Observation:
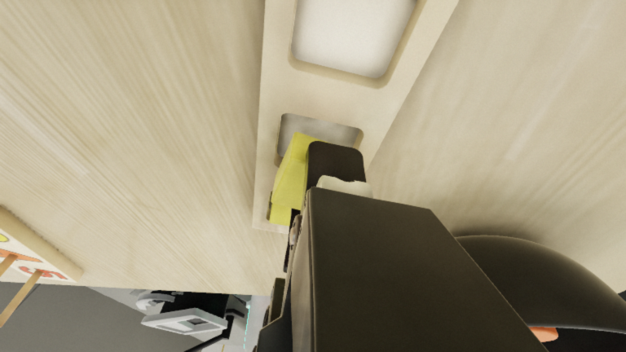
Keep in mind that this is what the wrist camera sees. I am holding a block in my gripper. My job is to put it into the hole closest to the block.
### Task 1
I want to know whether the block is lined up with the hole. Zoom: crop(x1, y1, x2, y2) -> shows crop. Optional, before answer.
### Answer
crop(240, 70, 420, 250)
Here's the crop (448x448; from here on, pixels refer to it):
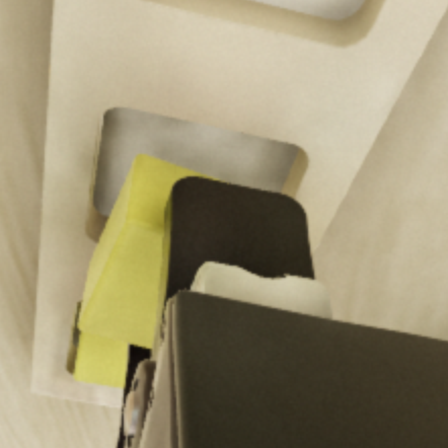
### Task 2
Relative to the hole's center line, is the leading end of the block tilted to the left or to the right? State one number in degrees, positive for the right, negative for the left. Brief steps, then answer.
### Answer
Leading end at (187, 234)
10 mm back along its center line: (185, 273)
If it were straight, that would be at (184, 273)
The difference has a component of 1.2 px to the right
At about 5.55 px/mm, that's 1.2 / 5.55 = 0.2 mm
Its back end leans asin(0.2 / 10) = 1° that way, so its leading end points to the left
=> -1
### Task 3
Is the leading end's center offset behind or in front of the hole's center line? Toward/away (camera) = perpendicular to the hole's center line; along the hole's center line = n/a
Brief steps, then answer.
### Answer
Leading end at (187, 234), hole at (189, 199)
Gap along the axis ≈ 1.4 mm
Pushed straight in, it lands at (188, 228)
Its miss has a component of 29.0 px away from the viewer
Scale that way ≈ 3.87 px/mm
Offset = 29.0 / 3.87 = 7.5 mm
=> behind
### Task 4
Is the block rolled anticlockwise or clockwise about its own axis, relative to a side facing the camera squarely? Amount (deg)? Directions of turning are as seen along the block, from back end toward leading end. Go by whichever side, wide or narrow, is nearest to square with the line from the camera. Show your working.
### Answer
Across its leading end, its midline runs from (111, 210) to (259, 256)
Square to the camera, that would run from (107, 229) to (267, 238)
So it's rolled about 20° clockwise
=> 20° clockwise
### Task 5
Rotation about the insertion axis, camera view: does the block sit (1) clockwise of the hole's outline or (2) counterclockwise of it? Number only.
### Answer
1
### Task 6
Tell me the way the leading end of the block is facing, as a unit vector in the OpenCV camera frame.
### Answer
[0.05, -0.74, 0.68]
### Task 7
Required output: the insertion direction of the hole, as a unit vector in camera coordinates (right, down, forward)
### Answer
[0.07, -0.74, 0.67]
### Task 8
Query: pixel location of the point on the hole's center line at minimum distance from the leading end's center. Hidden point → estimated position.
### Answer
(188, 205)
